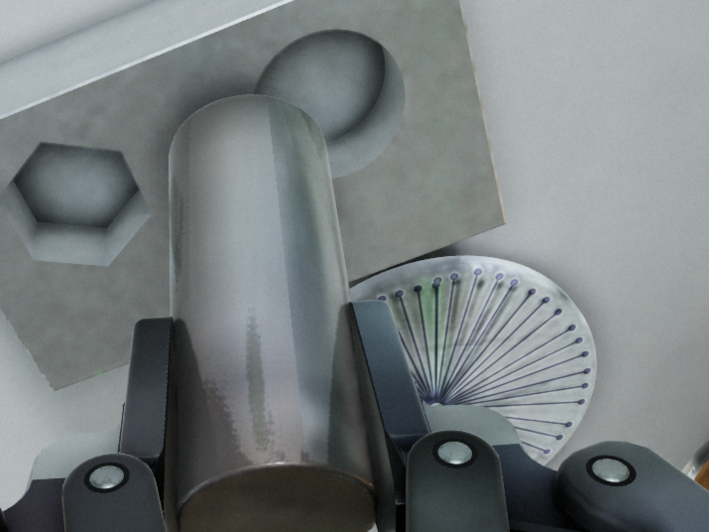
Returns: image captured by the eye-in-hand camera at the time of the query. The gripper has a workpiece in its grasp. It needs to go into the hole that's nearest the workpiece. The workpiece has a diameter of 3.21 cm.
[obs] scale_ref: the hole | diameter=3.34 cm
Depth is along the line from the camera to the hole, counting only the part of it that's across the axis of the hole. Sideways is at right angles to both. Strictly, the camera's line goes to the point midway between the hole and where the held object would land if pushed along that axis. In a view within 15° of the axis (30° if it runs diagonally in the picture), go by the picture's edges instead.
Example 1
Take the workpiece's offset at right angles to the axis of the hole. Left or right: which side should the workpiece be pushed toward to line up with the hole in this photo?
right
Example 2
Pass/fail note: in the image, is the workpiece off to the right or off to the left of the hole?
Off to the left
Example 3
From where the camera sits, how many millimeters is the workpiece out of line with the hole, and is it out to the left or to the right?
19.2 mm, to the left
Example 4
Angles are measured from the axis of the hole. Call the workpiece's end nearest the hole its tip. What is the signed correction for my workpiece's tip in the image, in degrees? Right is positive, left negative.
-9°
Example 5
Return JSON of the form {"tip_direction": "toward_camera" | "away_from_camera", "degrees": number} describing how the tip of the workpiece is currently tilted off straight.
{"tip_direction": "toward_camera", "degrees": 13}
